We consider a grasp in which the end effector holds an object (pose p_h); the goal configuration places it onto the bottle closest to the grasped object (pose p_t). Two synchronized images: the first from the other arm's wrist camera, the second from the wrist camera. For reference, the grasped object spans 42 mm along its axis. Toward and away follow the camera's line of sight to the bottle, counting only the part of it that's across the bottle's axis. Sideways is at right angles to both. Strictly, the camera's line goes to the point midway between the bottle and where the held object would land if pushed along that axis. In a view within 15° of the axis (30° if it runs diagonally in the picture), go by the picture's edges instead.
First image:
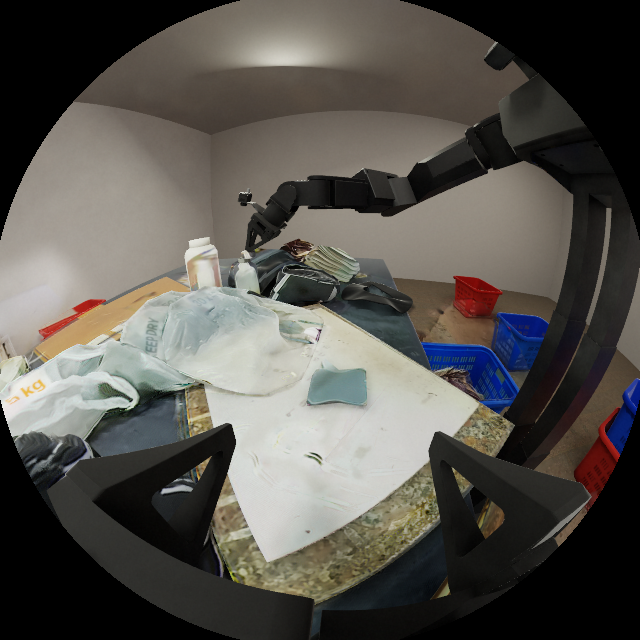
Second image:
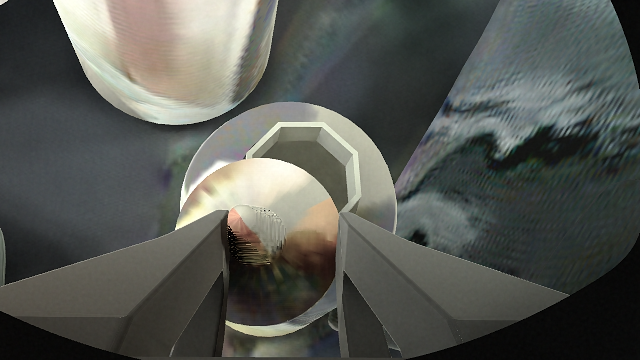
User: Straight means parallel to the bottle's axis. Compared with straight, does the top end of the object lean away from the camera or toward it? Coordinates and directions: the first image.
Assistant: toward

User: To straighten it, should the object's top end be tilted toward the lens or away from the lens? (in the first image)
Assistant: Away from the lens, 11 degrees.

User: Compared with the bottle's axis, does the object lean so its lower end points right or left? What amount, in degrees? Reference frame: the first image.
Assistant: 1° right

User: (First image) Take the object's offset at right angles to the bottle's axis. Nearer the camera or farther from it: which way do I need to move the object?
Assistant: Farther from it.

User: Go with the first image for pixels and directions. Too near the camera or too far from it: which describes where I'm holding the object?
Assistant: Too near the camera.
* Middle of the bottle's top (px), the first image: (244, 257)
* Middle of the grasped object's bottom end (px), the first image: (248, 256)
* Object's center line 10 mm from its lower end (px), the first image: (248, 252)
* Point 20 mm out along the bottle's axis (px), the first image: (243, 250)
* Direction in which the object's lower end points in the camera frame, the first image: [-0.03, 0.81, 0.59]
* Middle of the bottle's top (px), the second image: (304, 174)
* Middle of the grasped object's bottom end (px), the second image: (264, 246)
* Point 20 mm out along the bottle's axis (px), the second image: (316, 148)
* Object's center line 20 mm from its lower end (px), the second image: (254, 234)
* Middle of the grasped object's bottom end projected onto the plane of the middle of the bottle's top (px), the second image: (262, 250)
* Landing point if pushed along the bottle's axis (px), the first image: (248, 258)

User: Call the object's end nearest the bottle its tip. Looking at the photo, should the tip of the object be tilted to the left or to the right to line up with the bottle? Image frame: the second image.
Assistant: To the left.

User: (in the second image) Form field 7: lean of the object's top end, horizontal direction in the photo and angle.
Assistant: Left, 8°
